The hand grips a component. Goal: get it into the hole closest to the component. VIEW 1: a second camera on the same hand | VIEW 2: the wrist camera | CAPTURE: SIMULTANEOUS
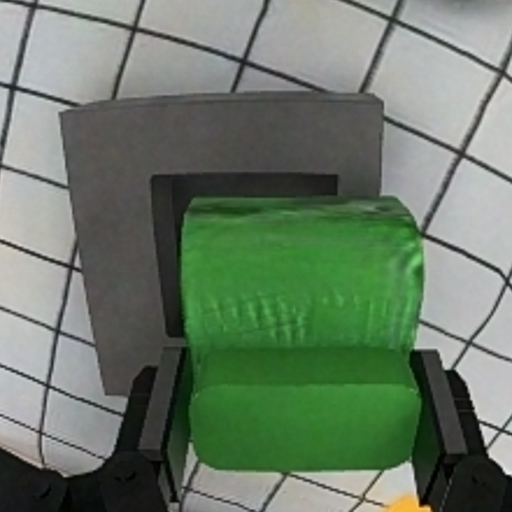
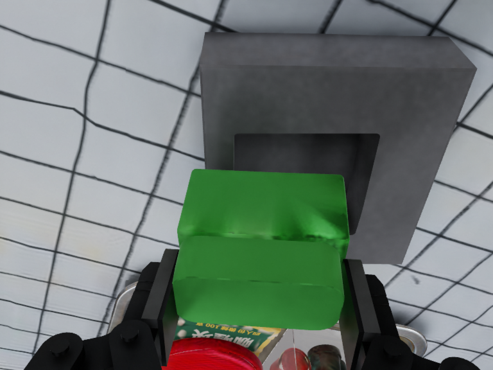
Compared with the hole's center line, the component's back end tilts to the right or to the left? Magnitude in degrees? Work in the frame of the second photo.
left, 4°

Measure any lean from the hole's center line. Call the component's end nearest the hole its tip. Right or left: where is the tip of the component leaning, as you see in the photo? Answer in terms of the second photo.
right

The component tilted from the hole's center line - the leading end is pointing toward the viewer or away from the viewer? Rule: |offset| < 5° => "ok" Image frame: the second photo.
ok

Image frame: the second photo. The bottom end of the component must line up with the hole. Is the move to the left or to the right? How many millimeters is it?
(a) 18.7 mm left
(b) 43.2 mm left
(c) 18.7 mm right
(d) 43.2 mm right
c

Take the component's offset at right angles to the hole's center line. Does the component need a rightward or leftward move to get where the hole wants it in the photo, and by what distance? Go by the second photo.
Rightward, 18.7 mm
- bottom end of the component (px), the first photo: [294, 288]
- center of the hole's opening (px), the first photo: [246, 262]
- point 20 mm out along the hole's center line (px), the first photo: [239, 284]
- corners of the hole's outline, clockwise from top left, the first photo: [148, 174], [342, 173], [335, 344], [165, 337]
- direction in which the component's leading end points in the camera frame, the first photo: [0.08, -0.49, 0.87]
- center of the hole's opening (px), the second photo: [300, 188]
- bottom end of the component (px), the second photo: [265, 221]
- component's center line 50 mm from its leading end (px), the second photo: [260, 316]
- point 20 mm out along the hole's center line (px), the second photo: [304, 216]
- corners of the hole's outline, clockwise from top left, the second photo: [232, 131], [382, 133], [355, 235], [232, 233]
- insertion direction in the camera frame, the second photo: [0.00, -0.65, 0.76]
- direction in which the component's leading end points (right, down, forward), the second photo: [0.07, -0.66, 0.75]
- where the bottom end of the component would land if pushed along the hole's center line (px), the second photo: [263, 188]
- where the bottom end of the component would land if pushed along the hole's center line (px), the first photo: [297, 262]

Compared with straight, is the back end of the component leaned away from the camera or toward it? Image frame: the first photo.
Toward the camera
